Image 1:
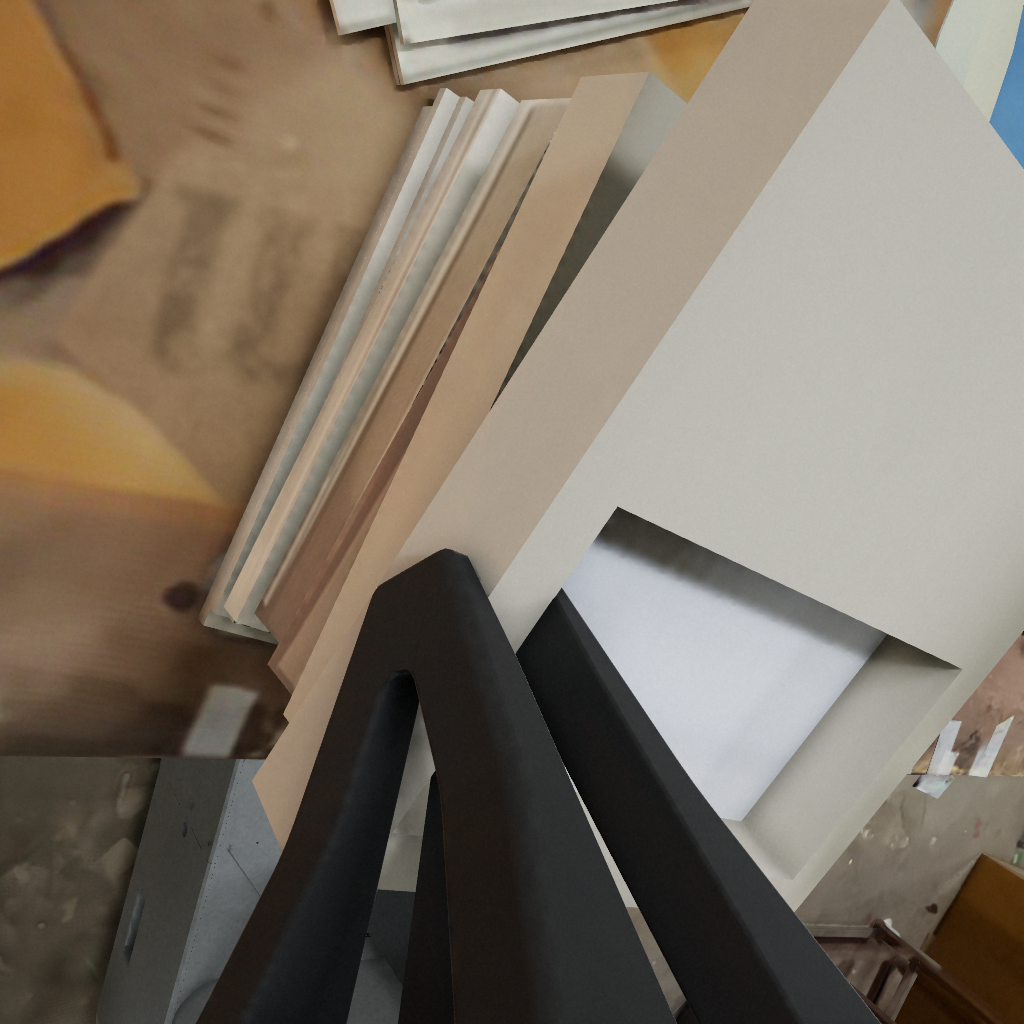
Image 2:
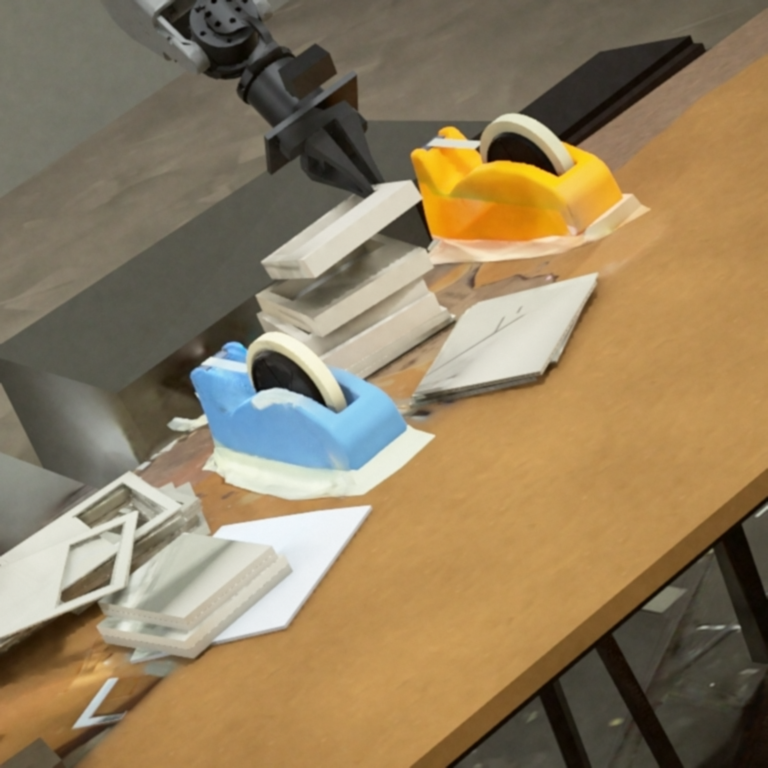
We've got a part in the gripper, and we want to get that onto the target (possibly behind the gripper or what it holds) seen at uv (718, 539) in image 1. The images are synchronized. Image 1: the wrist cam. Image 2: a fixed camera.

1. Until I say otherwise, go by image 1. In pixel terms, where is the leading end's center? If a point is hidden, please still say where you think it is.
(745, 543)

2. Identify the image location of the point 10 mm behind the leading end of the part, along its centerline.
(786, 576)

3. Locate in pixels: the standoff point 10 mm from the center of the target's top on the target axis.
(754, 556)

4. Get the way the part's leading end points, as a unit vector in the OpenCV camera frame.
[-0.47, -0.50, 0.72]

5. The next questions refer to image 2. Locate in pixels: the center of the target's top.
(339, 272)

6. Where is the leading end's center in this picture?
(346, 239)

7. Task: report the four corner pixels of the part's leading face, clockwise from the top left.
(272, 279), (375, 203), (422, 198), (315, 277)

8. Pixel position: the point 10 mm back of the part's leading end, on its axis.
(340, 230)

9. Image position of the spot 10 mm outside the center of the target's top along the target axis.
(334, 262)

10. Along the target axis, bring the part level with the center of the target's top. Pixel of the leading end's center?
(356, 262)

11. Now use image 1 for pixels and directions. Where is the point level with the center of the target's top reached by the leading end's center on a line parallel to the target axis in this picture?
(657, 502)

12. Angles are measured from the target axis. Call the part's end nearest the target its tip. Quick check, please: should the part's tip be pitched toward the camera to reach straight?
No

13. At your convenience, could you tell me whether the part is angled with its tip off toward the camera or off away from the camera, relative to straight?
Toward

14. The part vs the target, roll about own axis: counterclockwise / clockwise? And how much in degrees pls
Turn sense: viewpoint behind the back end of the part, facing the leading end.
1 degree clockwise

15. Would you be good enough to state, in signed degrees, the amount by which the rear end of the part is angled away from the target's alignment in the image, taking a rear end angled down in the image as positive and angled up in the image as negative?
+12°

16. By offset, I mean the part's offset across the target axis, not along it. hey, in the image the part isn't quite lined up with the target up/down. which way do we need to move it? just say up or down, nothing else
down

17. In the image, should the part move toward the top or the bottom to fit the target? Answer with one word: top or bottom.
bottom

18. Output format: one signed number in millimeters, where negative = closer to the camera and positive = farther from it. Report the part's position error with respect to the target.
-18.3

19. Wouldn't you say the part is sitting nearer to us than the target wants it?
Yes
